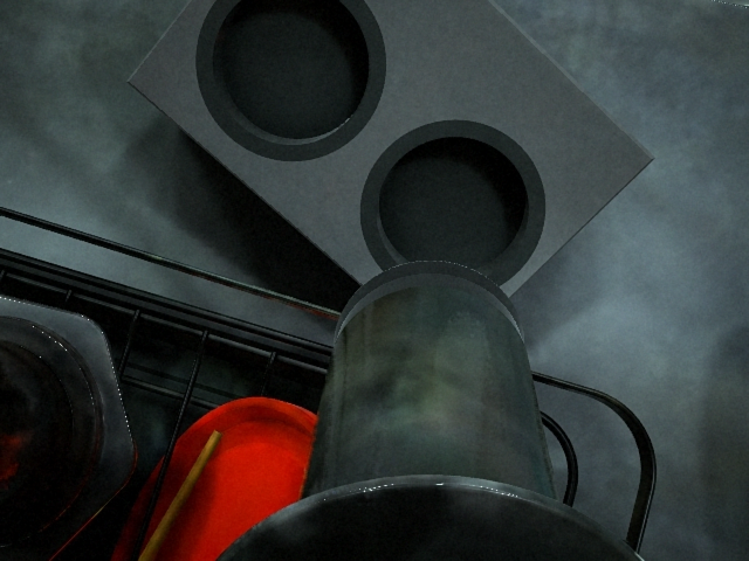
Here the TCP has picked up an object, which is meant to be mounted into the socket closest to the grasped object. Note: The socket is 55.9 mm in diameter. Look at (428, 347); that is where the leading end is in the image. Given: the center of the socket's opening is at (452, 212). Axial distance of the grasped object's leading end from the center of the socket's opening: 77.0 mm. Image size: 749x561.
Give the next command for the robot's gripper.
Tilt the object's tail end 4 degrees toward the viewer, pivoting on its leading end. Move the object 8 mm to the right and 21 mm toward the viewer. Then guide it straight in.
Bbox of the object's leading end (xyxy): [333, 259, 523, 429]
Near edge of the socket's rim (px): (451, 136)
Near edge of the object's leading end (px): (427, 258)
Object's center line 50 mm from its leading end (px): (428, 444)
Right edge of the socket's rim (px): (529, 211)
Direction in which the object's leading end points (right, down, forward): [0.06, -0.38, 0.92]
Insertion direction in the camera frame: [0.07, -0.31, 0.95]
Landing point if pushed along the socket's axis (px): (430, 268)
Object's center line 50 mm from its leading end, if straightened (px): (425, 430)
